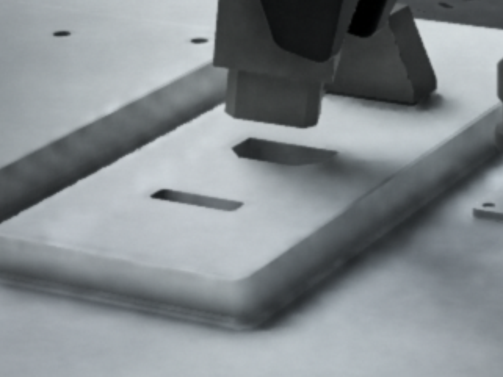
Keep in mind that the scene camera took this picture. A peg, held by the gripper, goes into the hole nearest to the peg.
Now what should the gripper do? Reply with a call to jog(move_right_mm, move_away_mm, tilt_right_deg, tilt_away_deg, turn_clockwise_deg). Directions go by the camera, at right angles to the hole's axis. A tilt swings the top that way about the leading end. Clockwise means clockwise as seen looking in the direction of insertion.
jog(1.2, -1.3, -7, 6, 0)
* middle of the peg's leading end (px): (272, 114)
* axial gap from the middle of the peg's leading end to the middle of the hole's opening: 6.8 mm
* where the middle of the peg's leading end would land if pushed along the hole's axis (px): (273, 150)
